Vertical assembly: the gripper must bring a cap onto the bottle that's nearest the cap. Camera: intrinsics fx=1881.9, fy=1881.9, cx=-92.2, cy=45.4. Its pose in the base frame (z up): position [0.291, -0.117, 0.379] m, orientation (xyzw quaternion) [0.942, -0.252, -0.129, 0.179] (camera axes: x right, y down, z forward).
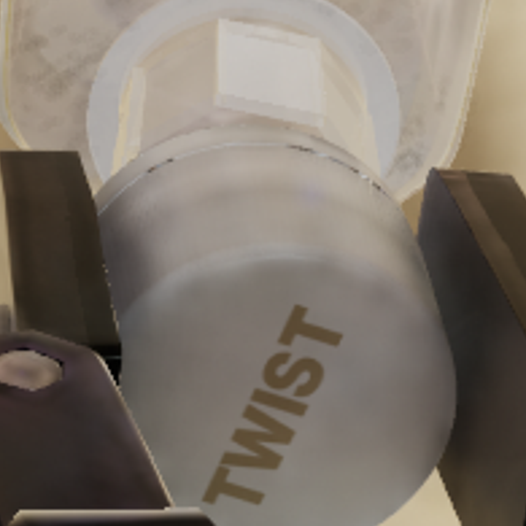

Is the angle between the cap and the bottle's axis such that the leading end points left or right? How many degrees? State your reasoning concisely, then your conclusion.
Leading end at (238, 285)
20 mm back along its center line: (272, 404)
If it were straight, that would be at (239, 412)
The difference has a component of 33.5 px right
At about 12.6 px/mm, that's 33.5 / 12.6 = 2.7 mm
Its rear end leans asin(2.7 / 20) = 8° that way, so its leading end points left
So: 8 degrees left
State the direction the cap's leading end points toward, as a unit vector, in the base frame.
[-0.14, 0.03, -0.99]
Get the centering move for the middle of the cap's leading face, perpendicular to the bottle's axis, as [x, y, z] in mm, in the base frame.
[0.3, 0.0, 0.0]
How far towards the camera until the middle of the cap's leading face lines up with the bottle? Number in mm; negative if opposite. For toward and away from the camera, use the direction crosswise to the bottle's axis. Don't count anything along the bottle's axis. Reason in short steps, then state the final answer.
Leading end at (238, 285), bottle at (240, 218)
Gap along the axis ≈ 12.2 mm
Pushed straight on, it lands at (237, 219)
Its miss has a component of 1.5 px farther from the camera
Scale that way ≈ 9.13 px/mm
Offset = 1.5 / 9.13 = 0.2 mm
So: 0.2
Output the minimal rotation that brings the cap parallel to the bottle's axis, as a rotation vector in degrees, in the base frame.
[-2, -8, 0]
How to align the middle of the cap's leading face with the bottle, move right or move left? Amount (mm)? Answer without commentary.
0.3 mm right
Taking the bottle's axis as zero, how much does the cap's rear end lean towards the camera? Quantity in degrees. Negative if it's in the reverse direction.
2
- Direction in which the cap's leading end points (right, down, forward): [0.02, -0.36, 0.93]
